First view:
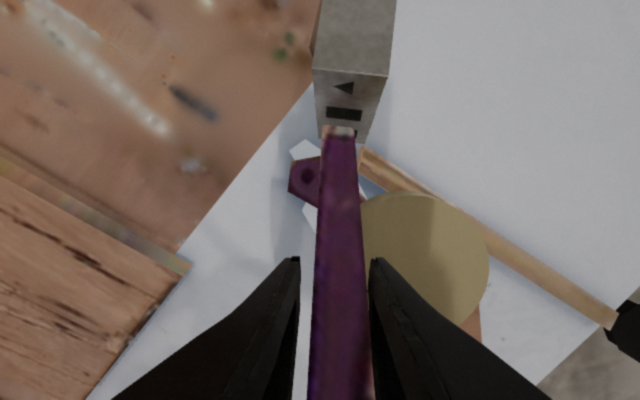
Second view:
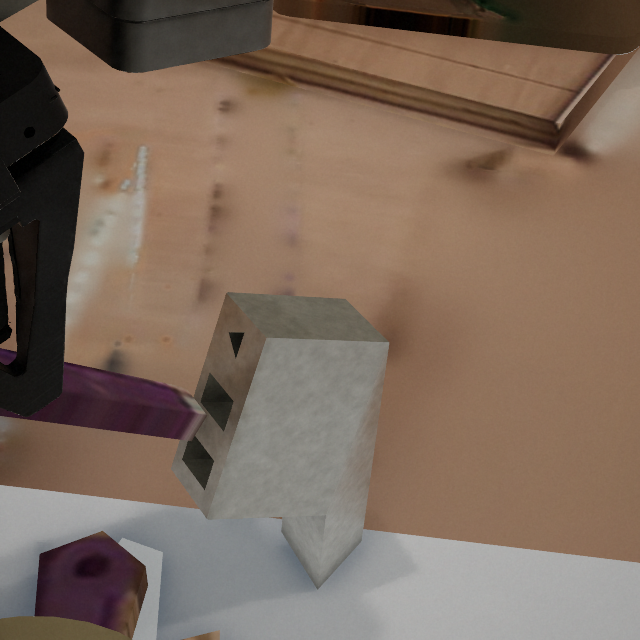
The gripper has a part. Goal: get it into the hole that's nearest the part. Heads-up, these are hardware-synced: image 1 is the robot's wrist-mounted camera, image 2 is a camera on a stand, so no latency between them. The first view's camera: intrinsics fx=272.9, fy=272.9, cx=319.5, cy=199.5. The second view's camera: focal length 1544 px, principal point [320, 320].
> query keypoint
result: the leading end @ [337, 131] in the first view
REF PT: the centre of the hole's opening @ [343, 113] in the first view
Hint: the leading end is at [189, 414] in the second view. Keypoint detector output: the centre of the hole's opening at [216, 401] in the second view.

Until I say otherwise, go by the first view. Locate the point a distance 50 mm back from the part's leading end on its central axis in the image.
[338, 240]
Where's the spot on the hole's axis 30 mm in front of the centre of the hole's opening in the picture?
[334, 180]
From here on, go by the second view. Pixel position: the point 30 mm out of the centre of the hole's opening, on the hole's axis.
[120, 400]
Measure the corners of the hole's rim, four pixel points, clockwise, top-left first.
[209, 372], [233, 401], [223, 431], [200, 402]
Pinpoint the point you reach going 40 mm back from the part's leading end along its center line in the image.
[77, 394]
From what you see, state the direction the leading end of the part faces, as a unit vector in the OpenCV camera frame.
[0.68, 0.17, 0.72]
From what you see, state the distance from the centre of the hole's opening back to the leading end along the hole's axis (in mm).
6 mm
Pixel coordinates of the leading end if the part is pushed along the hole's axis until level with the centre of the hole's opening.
[209, 414]
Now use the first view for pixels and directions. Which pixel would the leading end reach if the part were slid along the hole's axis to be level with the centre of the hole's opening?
[339, 119]
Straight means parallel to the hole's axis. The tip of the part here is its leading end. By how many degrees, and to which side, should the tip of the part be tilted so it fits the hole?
6.9° to the right
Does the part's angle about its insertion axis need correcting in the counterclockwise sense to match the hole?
Yes.
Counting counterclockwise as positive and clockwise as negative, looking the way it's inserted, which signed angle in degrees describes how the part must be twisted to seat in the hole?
3.4°
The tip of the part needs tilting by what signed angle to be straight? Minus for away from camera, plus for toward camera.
+13.2°
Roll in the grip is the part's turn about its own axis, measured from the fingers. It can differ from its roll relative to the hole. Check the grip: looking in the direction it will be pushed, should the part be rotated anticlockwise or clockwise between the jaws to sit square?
It should be rotated anticlockwise between the jaws.
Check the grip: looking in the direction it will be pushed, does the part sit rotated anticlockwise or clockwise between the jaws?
It sits rotated clockwise between the jaws.
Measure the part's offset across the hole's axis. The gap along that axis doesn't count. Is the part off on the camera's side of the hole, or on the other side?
the other side
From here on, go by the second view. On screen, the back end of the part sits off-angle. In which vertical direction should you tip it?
Down
